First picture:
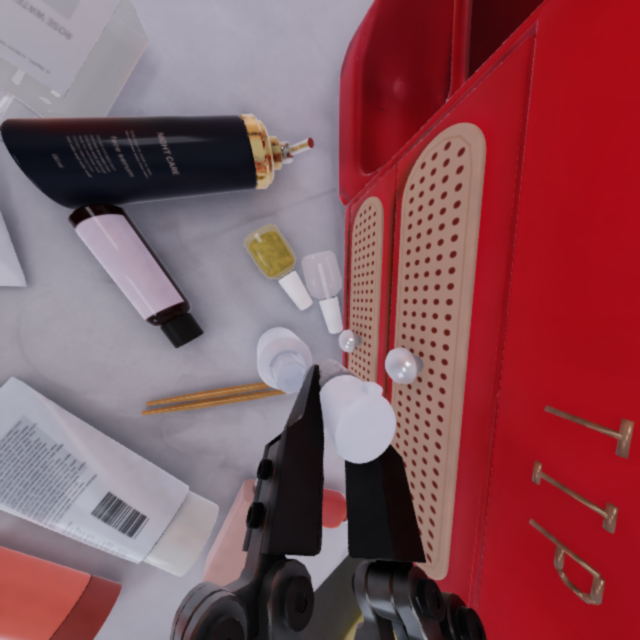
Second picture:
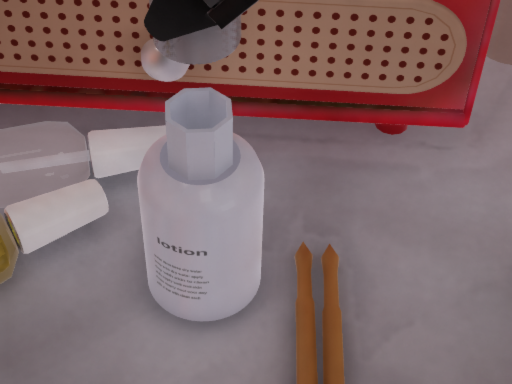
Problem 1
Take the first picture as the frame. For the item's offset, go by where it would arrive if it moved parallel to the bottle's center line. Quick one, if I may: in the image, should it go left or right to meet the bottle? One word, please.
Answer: left

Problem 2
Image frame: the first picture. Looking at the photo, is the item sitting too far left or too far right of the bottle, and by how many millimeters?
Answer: Too far right, 15.2 mm

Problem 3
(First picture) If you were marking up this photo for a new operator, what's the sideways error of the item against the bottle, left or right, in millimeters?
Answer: Right, 15.2 mm

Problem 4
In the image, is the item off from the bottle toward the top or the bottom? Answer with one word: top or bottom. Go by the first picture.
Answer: top
